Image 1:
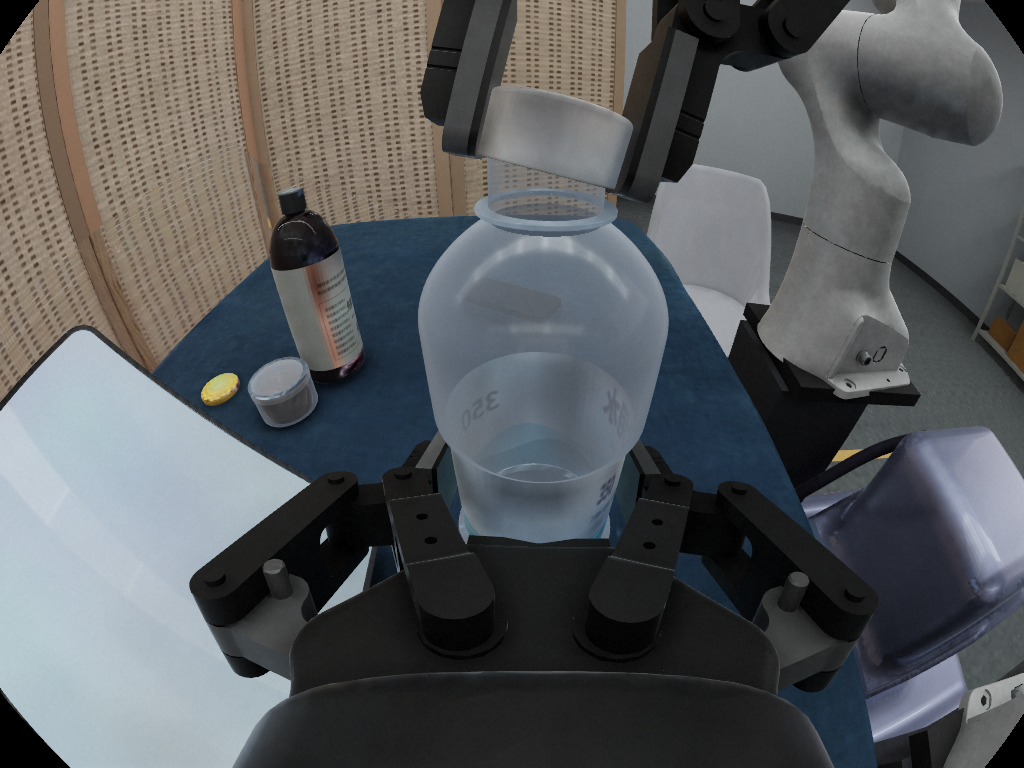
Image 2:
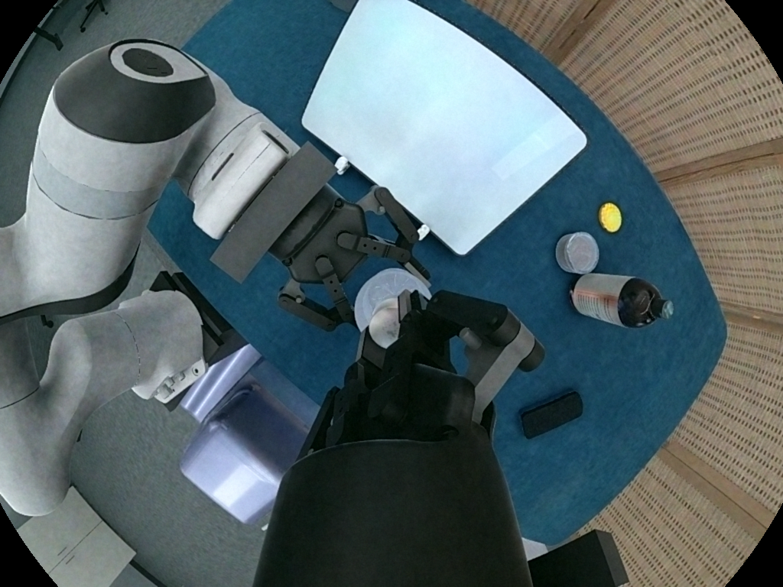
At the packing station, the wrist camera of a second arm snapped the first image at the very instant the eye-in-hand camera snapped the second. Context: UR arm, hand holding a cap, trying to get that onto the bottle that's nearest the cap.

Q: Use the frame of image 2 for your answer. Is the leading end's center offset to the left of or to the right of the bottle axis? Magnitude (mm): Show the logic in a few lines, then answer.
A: Leading end at [394, 319], bottle at [394, 317]
Gap along the axis ≈ 7.8 mm
Pushed straight on, it lands at [394, 317]
Its miss has a component of 0.3 px right
Scale that way ≈ 1.46 px/mm
Offset = 0.3 / 1.46 = 0.2 mm
Answer: 0.2 mm right

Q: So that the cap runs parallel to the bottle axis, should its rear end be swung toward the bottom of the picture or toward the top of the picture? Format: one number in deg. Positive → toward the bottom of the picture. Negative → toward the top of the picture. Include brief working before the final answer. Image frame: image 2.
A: Leading end at [394, 319]
10 mm back along its center line: [393, 326]
If it were straight, that would be at [394, 322]
The difference has a component of 4.1 px toward the bottom of the picture
At about 1.56 px/mm, that's 4.1 / 1.56 = 2.6 mm
Its rear end leans asin(2.6 / 10) = 15° that way, so its leading end points toward the top of the picture
Answer: -15

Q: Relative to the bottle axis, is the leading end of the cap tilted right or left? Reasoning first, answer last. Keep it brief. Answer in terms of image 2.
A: Leading end at [394, 319]
10 mm back along its center line: [393, 326]
If it were straight, that would be at [394, 322]
The difference has a component of 1.1 px left
At about 1.59 px/mm, that's 1.1 / 1.59 = 0.7 mm
Its rear end leans asin(0.7 / 10) = 4° that way, so its leading end points right
Answer: right
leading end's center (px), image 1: [545, 169]
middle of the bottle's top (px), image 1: [546, 203]
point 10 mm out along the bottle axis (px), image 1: [546, 159]
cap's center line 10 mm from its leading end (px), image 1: [557, 125]
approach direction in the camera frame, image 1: [0.01, 0.77, 0.64]
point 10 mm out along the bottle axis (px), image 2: [394, 319]
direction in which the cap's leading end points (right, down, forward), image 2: [0.08, -0.36, 0.93]
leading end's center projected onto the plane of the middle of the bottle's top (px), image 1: [545, 203]
